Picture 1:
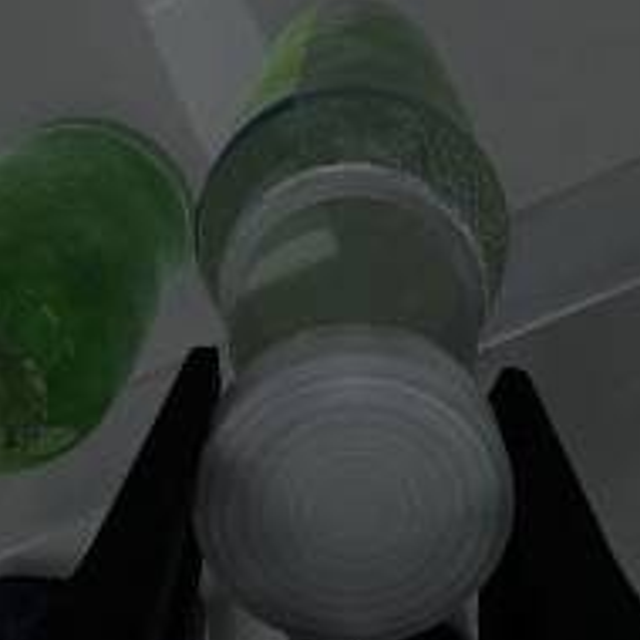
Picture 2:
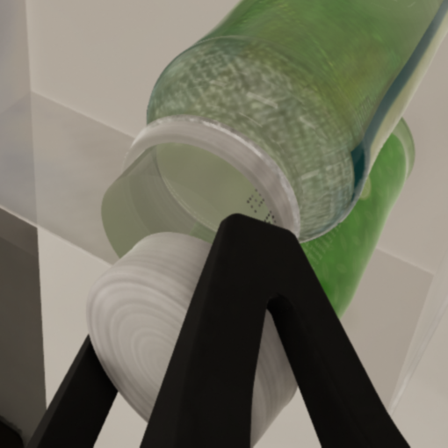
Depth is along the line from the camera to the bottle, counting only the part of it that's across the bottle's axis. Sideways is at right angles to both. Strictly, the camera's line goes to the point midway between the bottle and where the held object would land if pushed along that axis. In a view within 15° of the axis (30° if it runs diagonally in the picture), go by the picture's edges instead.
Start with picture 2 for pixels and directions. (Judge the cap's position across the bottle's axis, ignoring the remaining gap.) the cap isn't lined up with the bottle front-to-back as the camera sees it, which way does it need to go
forward, toward the camera
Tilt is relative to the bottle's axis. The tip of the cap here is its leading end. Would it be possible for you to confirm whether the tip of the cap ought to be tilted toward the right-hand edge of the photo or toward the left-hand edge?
It ought to be tilted toward the left-hand edge.
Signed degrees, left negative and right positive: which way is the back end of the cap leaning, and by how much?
-9°
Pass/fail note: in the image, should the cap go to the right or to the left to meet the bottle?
To the left
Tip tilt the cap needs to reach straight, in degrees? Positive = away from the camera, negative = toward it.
-2°
